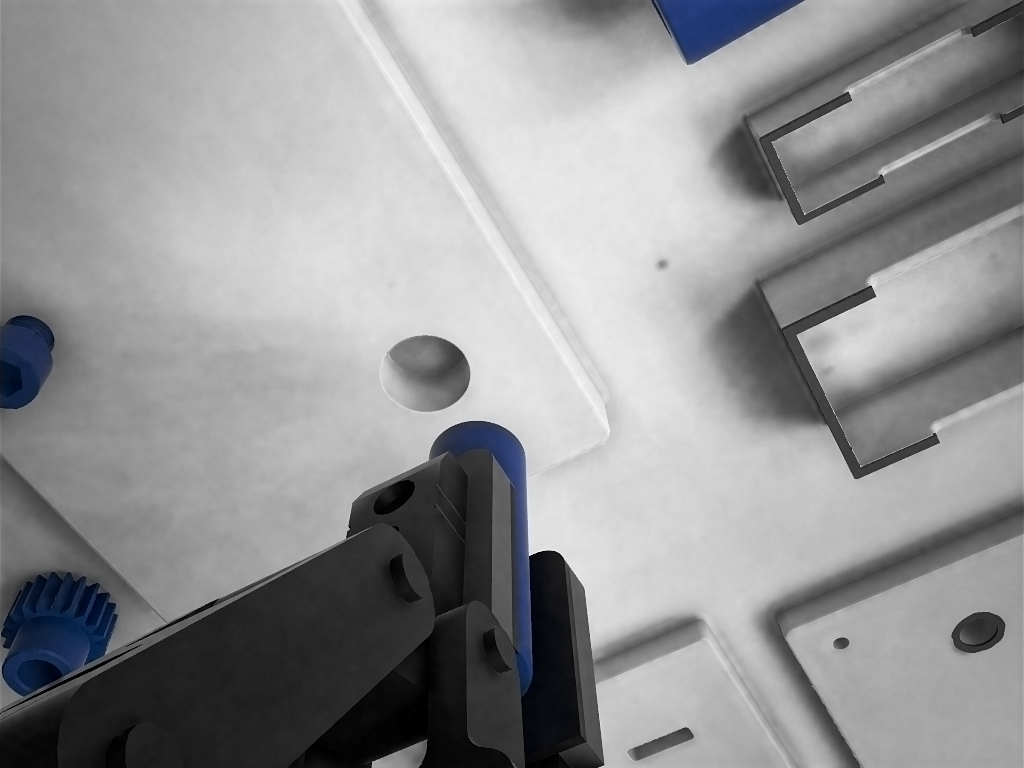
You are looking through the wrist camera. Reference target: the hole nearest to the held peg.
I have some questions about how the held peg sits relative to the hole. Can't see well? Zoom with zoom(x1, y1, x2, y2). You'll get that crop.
zoom(330, 220, 640, 530)
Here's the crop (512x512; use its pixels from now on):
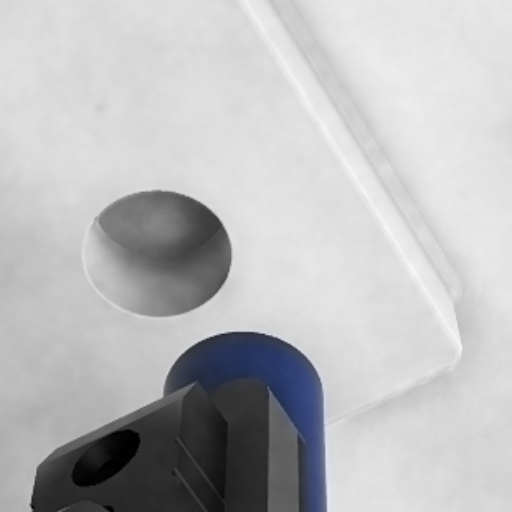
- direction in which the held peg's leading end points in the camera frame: [-0.01, -0.52, 0.85]
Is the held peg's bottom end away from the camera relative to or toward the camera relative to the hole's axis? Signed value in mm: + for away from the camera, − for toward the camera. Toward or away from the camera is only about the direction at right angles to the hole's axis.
-1.8
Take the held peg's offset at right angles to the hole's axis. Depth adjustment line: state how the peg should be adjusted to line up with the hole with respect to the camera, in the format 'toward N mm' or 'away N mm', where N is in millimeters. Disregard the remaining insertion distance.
away 1.8 mm
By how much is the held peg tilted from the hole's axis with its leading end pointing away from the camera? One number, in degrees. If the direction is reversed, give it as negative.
0
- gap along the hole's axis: 30.1 mm
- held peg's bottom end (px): (243, 395)
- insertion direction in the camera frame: [-0.04, -0.52, 0.85]
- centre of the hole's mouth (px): (157, 255)
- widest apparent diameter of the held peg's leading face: 160 px
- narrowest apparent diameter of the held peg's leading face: 131 px
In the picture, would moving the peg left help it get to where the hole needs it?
Yes
